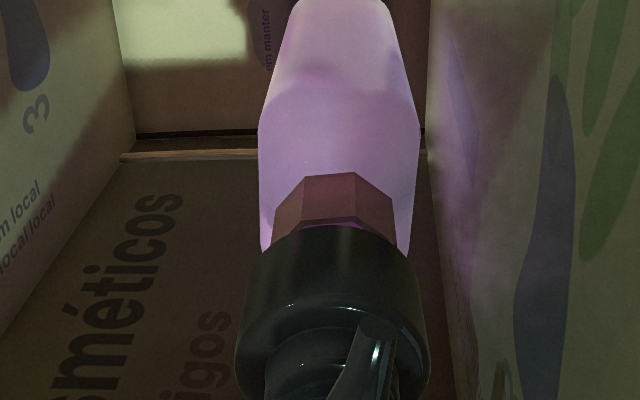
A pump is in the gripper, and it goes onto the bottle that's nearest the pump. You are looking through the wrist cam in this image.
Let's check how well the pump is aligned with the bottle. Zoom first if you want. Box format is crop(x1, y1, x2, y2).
crop(180, 100, 480, 400)
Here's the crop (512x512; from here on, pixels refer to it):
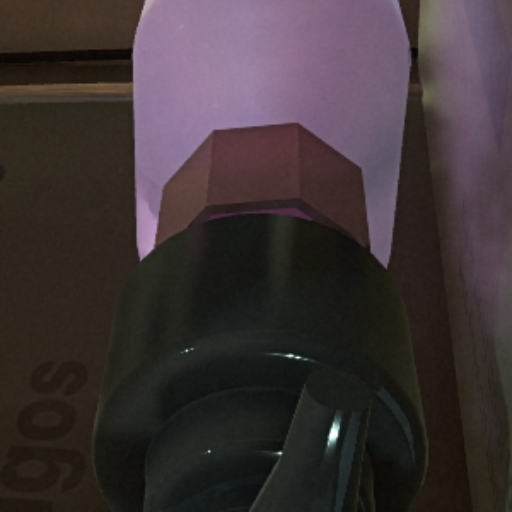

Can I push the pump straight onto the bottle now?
No. Shift the pump 1.7 mm away from the viewer. Then push it straight on.
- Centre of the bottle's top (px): (264, 293)
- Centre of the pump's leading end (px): (260, 337)
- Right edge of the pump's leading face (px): (408, 339)
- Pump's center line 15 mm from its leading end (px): (259, 423)
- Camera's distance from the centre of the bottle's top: 15.7 cm
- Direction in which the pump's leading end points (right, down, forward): [0.02, -0.51, 0.86]
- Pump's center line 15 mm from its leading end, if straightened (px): (259, 424)
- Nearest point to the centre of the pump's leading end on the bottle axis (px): (264, 348)
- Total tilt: 0.3°
